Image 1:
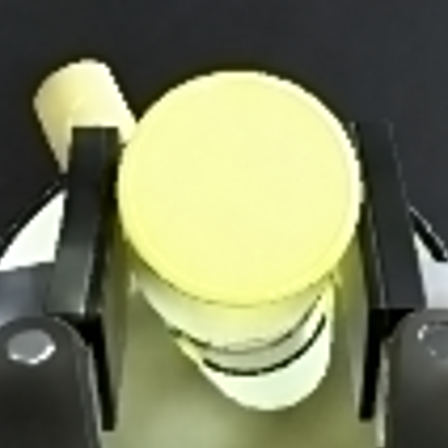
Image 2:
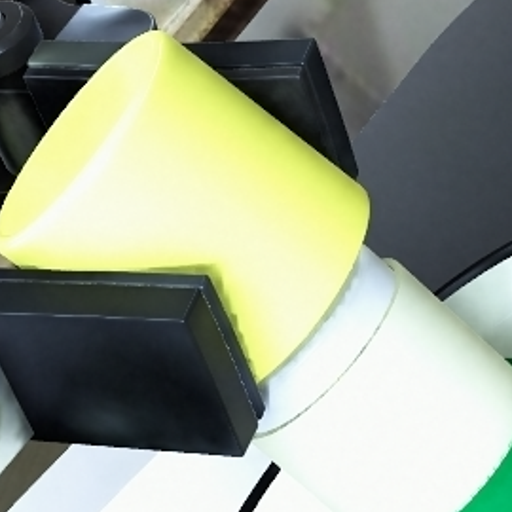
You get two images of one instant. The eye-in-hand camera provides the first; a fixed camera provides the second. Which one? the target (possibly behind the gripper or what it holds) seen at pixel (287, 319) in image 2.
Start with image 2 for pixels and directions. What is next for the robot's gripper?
Tilt the held cap's rear end 4 degrees toward the top of the picture and 5 degrees away from the viewer, pivoting on its leading end. Move the held cap 1.9 mm toward the bottom of the picture and 1.7 mm away from the viewer. Then slide it straight on.
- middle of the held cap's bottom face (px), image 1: (231, 239)
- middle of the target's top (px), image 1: (235, 261)
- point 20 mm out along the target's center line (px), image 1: (225, 232)
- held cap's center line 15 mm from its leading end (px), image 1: (235, 214)
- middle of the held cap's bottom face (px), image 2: (280, 291)
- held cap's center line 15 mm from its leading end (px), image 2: (178, 215)
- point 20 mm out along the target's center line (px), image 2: (158, 207)
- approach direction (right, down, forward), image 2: [0.73, 0.64, 0.25]
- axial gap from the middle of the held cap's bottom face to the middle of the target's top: 3.3 mm
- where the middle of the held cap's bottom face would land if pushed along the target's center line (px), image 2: (301, 309)
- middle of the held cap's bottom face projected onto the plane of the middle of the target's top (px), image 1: (232, 244)
